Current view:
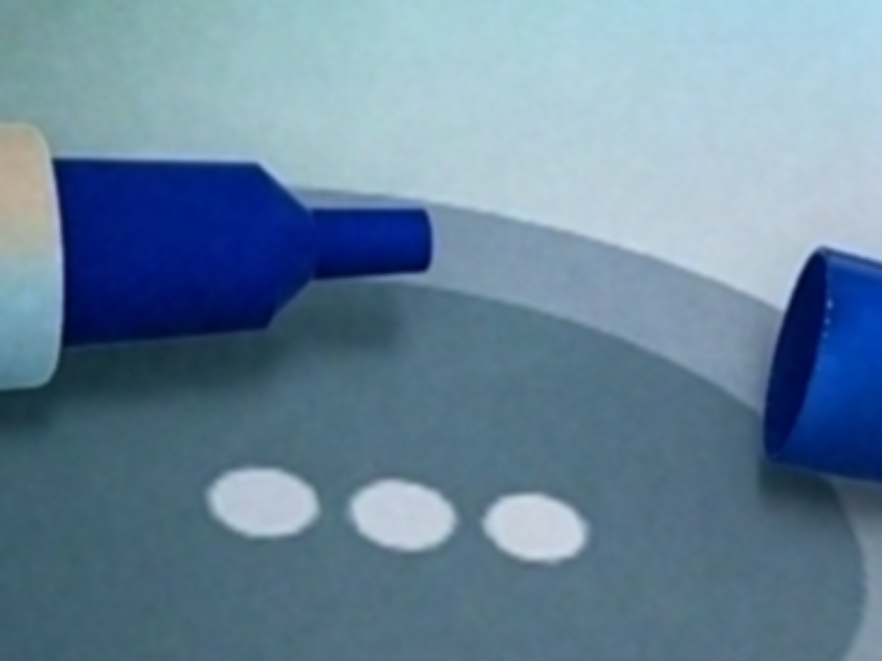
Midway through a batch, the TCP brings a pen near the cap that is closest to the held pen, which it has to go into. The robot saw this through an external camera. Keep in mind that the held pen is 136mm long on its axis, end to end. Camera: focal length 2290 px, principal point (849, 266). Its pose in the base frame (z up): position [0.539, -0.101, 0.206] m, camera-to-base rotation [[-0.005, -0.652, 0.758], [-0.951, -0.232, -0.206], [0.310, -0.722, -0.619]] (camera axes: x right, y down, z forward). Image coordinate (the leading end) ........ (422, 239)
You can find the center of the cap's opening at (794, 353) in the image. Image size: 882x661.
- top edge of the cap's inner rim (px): (818, 252)
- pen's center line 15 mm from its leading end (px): (170, 249)
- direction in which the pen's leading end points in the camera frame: [0.88, -0.04, 0.47]
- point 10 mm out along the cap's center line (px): (642, 317)
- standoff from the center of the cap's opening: 24.3 mm
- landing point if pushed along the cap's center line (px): (804, 330)
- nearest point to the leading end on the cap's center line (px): (416, 264)
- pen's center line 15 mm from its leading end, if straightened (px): (172, 180)
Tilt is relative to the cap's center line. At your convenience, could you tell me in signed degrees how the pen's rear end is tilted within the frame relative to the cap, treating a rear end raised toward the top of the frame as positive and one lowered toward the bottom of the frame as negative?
-15°
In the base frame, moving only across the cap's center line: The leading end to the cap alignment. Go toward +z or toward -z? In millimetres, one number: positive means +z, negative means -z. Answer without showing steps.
-2.0
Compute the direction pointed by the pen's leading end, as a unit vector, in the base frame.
[0.38, -0.93, 0.02]
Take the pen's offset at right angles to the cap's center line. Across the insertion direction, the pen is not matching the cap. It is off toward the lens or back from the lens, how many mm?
Toward the lens, 1.3 mm.
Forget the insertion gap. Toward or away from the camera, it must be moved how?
Away from the camera
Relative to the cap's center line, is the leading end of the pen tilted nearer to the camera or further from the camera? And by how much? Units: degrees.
16° further
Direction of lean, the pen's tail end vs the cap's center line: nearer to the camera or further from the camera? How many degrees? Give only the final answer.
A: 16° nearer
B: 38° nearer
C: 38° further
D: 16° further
A
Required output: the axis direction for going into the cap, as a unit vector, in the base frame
[0.00, -1.00, 0.00]
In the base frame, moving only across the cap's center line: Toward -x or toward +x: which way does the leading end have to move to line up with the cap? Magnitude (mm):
0.0 mm
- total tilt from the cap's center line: 22°
